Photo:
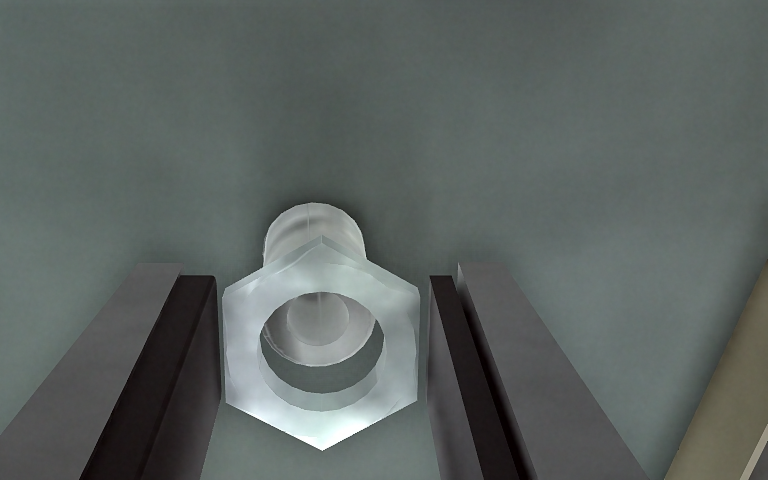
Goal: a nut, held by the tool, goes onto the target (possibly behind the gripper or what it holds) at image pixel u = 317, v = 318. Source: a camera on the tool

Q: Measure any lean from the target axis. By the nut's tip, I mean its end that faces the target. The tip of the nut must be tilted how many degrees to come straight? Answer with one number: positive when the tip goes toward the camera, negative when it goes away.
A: +5°
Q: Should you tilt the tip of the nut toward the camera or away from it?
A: toward
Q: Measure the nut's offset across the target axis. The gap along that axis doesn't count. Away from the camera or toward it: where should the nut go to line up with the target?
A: Toward it
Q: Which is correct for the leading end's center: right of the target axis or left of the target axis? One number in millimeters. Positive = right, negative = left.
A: 0
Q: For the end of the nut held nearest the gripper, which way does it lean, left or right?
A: left
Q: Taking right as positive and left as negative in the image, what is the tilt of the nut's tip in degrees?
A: 2°
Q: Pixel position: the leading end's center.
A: [322, 337]
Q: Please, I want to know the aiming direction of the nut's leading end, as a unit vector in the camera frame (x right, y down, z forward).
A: [-0.06, -0.28, 0.96]
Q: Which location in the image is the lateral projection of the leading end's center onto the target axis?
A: [318, 327]
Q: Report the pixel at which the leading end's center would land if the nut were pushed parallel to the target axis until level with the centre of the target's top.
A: [321, 327]
